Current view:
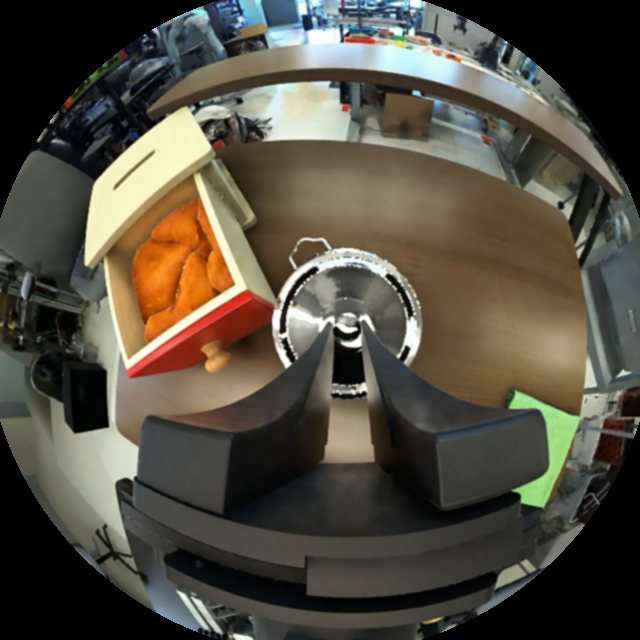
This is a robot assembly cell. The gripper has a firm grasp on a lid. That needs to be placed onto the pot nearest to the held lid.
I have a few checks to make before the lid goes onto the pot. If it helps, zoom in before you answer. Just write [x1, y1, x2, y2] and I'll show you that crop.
[180, 170, 510, 500]
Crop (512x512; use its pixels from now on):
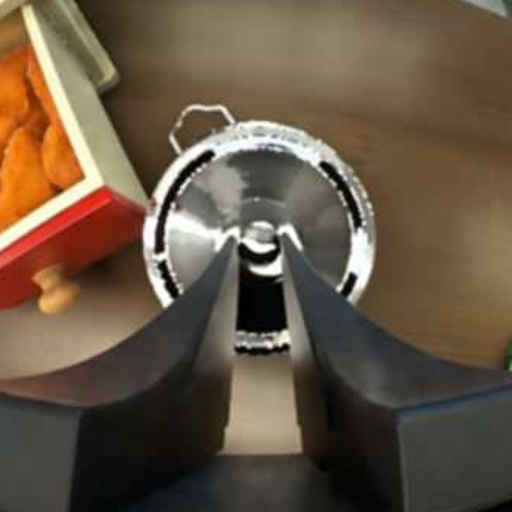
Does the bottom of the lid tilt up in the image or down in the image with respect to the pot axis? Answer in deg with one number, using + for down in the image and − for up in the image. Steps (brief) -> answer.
Bottom at (259, 242)
10 mm back along its center line: (258, 244)
If it were straight, that would be at (259, 239)
The difference has a component of 5.7 px down in the image
At about 2.55 px/mm, that's 5.7 / 2.55 = 2.2 mm
Its top leans asin(2.2 / 10) = 13° that way, so its bottom points up in the image
=> -13
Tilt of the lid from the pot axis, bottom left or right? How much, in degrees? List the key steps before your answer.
Bottom at (259, 242)
10 mm back along its center line: (258, 244)
If it were straight, that would be at (259, 239)
The difference has a component of 1.0 px left
At about 2.57 px/mm, that's 1.0 / 2.57 = 0.4 mm
Its top leans asin(0.4 / 10) = 2° that way, so its bottom points right
=> right, 2°
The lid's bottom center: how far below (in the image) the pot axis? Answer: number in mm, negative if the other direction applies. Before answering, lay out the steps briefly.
Bottom at (259, 242), pot at (253, 213)
Gap along the axis ≈ 22.9 mm
Pushed straight on, it lands at (258, 249)
Its miss has a component of 36.9 px down in the image
Scale that way ≈ 2.04 px/mm
Offset = 36.9 / 2.04 = 18.1 mm
=> 18.1
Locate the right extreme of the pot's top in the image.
(353, 211)
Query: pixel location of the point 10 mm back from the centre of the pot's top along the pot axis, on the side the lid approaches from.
(253, 208)
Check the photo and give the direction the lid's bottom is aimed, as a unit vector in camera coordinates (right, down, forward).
[0.13, -0.05, 0.99]
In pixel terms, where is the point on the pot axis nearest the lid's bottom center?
(253, 200)
